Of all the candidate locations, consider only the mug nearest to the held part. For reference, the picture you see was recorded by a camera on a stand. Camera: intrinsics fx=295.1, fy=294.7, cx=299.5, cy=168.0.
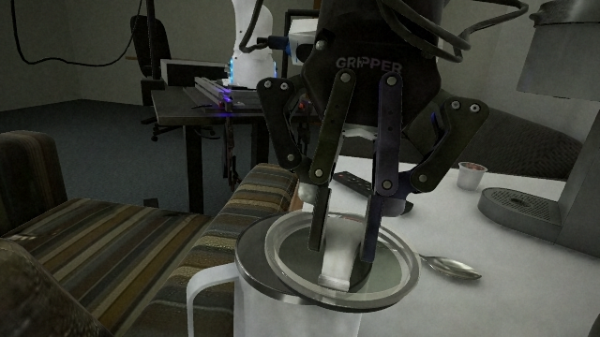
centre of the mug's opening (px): [304, 244]
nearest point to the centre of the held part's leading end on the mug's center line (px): [304, 241]
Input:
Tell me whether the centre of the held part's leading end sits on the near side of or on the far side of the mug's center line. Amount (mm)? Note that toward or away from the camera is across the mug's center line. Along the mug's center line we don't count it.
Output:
near side, 11 mm
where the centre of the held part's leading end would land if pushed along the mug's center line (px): [338, 261]
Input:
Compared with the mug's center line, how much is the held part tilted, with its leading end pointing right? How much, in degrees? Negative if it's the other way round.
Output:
0
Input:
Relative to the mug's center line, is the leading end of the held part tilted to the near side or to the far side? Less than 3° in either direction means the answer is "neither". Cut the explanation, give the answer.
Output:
neither
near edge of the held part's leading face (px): [337, 312]
